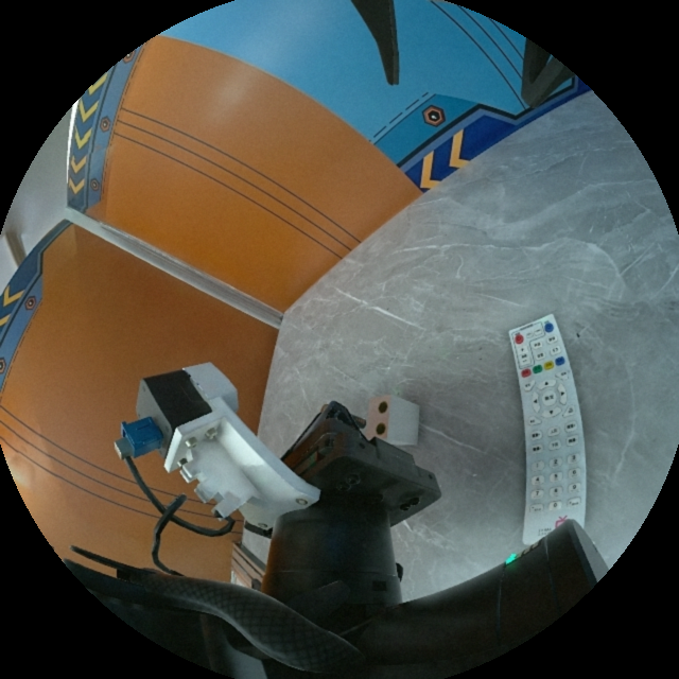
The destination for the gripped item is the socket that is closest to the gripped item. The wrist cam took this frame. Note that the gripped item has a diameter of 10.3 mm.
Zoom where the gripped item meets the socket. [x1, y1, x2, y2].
[320, 370, 430, 480]
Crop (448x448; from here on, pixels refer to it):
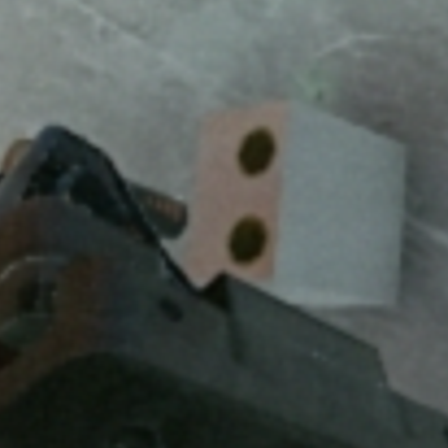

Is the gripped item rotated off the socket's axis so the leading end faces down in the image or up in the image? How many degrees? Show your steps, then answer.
Leading end at (175, 220)
30 mm back along its center line: (67, 181)
If it were straight, that would be at (68, 190)
The difference has a component of 8.0 px up in the image
At about 4.92 px/mm, that's 8.0 / 4.92 = 1.6 mm
Its back end leans asin(1.6 / 30) = 3° that way, so its leading end points down in the image
=> down, 3 degrees

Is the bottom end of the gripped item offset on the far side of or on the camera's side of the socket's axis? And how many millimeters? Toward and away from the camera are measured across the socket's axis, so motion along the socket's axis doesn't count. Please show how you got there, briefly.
Leading end at (175, 220), socket at (247, 240)
Gap along the axis ≈ 23.8 mm
Pushed straight in, it lands at (247, 239)
Its miss has a component of 0.5 px away from the camera
Scale that way ≈ 3.11 px/mm
Offset = 0.5 / 3.11 = 0.2 mm
=> far side, 0.2 mm

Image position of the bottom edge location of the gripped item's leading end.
(167, 242)

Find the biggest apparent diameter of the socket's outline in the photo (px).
46 px

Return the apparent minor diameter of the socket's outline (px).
34 px

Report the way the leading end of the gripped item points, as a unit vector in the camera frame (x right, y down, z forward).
[0.77, 0.45, 0.45]

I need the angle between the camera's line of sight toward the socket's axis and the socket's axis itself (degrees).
43 degrees
